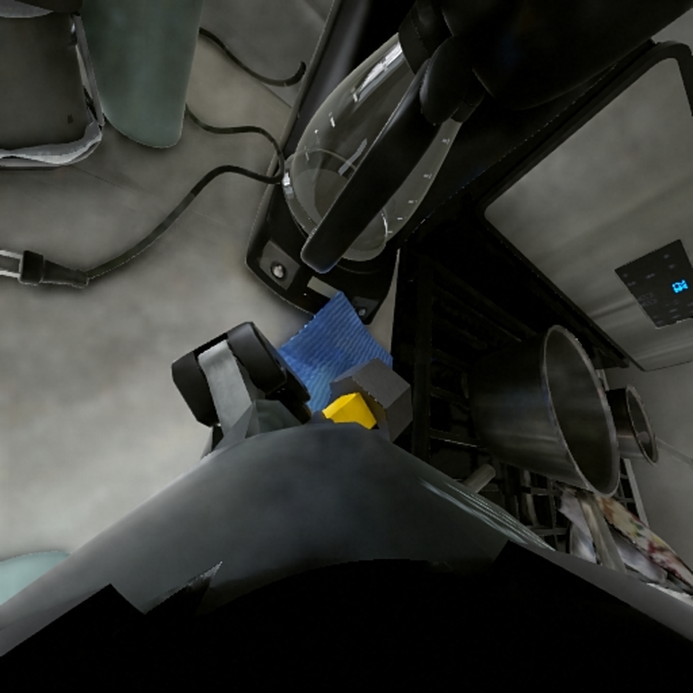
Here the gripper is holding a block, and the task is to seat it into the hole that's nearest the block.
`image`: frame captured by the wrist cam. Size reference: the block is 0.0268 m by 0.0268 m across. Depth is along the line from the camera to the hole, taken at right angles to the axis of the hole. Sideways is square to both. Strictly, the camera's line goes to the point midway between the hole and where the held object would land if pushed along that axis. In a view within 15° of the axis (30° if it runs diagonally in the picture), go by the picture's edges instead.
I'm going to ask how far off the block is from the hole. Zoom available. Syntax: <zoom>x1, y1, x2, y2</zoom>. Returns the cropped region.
<zoom>270, 330, 410, 470</zoom>
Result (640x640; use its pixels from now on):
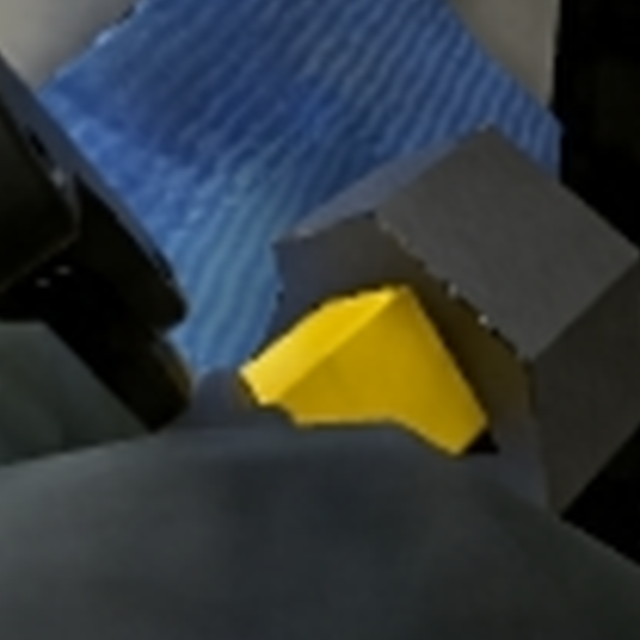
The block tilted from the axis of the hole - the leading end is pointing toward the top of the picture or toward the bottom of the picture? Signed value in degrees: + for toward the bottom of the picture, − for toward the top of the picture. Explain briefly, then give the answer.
Leading end at (405, 359)
10 mm back along its center line: (366, 393)
If it were straight, that would be at (366, 393)
The difference has a component of 0.4 px toward the bottom of the picture
At about 6.13 px/mm, that's 0.4 / 6.13 = 0.1 mm
Its rear end leans asin(0.1 / 10) = 1° that way, so its leading end points toward the top of the picture
Answer: -1
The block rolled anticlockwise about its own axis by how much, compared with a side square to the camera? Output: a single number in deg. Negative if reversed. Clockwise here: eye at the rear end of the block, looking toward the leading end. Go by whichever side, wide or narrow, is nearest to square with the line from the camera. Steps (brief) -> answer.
Across its leading end, its midline runs from (365, 292) to (444, 425)
Square to the camera, that would run from (355, 298) to (456, 421)
So it's rolled about 17° clockwise
Answer: -17
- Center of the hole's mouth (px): (400, 376)
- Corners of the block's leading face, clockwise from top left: (327, 301), (409, 281), (492, 422), (402, 428)
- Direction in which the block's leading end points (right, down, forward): [0.69, -0.43, 0.59]
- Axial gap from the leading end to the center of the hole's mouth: 0.1 mm
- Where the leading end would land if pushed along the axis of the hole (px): (405, 358)
